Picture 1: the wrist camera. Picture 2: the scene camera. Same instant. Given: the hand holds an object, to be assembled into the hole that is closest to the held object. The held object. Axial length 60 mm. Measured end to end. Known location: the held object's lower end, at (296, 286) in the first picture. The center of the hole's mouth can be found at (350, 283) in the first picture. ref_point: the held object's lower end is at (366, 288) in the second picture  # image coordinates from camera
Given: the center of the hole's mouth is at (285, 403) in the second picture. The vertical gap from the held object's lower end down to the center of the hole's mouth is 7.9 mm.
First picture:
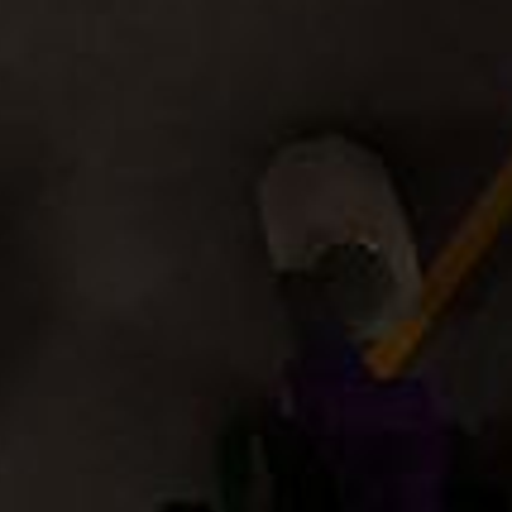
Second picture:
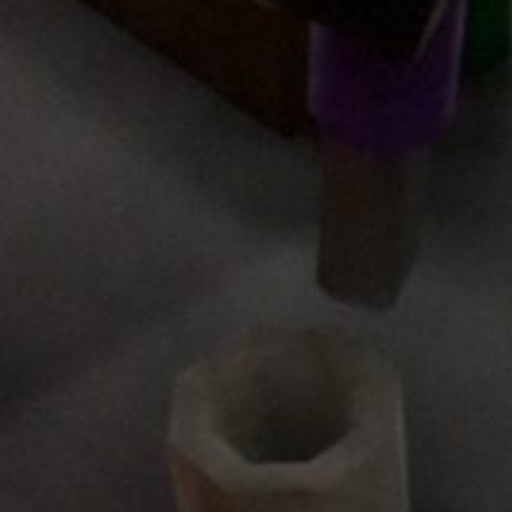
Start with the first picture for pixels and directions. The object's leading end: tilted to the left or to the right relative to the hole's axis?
Left

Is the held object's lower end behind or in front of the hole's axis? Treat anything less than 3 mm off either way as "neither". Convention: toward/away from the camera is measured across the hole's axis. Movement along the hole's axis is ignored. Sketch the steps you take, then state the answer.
The first picture: leading end at (296, 286), hole at (350, 283)
The second picture: leading end at (366, 288), hole at (285, 403)
Let g be the gap along the axis, d the offset away from the first picture's camera, and s the offset to the right in the first picture
s ≈ -8.3 mm
In the first picture it looks -1.5 mm out along the axis: 0.62 g + 0.79 d + 0.02 s = -1.5
In the second picture it looks 9.3 mm across the axis (right is positive): -0.98 d - 0.19 s = 9.3
Solving: g = 7.9 mm, d = -7.9 mm
=> In front

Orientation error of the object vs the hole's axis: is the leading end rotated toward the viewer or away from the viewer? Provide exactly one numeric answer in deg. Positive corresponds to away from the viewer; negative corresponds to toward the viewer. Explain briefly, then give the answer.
If it were straight, the object would be seen about 38° from end-on
It's seen about 31° from end-on
Its tail end leans 38 - 31 = 7° toward the viewer, so its leading end points away from the viewer
=> 7
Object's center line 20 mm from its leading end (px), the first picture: (320, 363)
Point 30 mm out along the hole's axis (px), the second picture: (254, 176)
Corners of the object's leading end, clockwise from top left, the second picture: (345, 256), (409, 274), (387, 321), (321, 302)
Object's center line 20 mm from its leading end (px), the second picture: (378, 142)
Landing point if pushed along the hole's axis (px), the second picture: (370, 342)
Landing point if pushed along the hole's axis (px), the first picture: (288, 253)
